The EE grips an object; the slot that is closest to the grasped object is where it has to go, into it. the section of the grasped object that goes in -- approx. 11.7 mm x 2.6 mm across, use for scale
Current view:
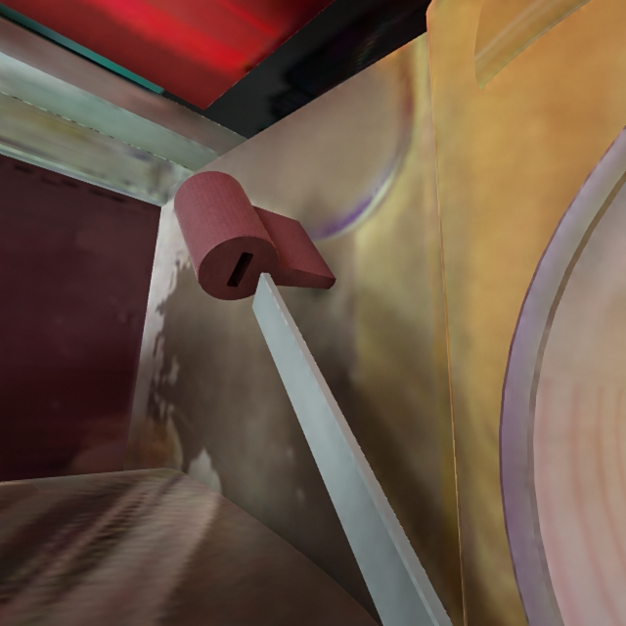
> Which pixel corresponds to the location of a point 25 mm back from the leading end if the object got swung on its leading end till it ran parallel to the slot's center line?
(292, 359)
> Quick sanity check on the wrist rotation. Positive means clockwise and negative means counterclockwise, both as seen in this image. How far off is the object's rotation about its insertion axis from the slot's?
-9°
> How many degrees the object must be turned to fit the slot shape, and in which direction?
9° clockwise
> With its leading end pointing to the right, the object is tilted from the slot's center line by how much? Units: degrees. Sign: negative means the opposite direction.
0
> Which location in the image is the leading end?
(260, 290)
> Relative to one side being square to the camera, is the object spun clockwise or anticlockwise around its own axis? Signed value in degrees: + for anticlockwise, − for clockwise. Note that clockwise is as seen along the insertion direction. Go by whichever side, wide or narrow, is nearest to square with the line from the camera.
-34
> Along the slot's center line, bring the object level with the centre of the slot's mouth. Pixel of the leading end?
(249, 266)
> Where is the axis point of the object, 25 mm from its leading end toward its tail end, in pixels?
(286, 347)
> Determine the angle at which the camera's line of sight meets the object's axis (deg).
36°
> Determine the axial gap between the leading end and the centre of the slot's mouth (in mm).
10.6 mm
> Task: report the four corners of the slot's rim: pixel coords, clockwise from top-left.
(242, 251), (254, 254), (237, 287), (225, 285)
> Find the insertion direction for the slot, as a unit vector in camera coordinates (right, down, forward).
[-0.39, -0.70, 0.60]
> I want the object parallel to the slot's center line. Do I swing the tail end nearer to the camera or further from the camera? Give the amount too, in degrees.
Further, 11°
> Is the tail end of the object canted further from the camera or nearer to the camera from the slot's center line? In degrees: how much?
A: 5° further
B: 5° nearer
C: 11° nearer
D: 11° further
C
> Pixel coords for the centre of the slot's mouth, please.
(239, 270)
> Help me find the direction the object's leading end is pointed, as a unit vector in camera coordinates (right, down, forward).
[-0.34, -0.57, 0.75]
